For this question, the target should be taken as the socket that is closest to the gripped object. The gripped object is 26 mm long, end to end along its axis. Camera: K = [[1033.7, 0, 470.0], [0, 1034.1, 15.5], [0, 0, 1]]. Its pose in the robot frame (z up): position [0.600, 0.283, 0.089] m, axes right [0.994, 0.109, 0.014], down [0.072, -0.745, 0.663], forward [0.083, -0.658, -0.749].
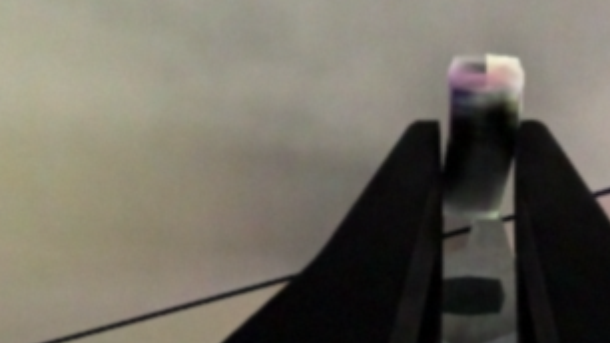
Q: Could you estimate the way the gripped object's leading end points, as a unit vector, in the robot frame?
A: [0.05, -0.99, -0.16]
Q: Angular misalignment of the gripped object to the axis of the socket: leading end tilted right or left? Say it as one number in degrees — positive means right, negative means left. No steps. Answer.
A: -3
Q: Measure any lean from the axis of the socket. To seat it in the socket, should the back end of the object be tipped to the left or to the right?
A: left
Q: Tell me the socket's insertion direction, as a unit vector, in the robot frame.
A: [0.11, -0.99, 0.00]
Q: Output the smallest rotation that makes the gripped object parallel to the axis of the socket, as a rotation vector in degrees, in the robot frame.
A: [-9, -1, 3]
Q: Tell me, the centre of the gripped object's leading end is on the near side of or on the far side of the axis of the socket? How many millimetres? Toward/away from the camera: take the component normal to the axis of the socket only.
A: 7.0 mm to the far side
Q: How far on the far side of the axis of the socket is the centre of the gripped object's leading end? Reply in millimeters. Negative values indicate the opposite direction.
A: 7.0
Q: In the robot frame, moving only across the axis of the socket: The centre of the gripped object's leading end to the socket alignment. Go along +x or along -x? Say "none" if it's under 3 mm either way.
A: none
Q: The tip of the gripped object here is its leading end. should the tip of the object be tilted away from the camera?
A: no
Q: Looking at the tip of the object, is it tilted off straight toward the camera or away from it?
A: Away
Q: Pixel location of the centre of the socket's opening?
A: (469, 295)
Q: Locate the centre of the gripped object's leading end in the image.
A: (470, 202)
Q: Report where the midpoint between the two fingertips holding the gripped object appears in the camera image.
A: (477, 162)
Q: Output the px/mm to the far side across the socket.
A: 7.3
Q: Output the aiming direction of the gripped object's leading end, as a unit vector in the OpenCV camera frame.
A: [-0.06, 0.63, 0.77]
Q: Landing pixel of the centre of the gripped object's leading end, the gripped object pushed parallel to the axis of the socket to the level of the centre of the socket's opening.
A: (470, 247)
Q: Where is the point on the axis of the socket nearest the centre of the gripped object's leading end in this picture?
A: (468, 251)
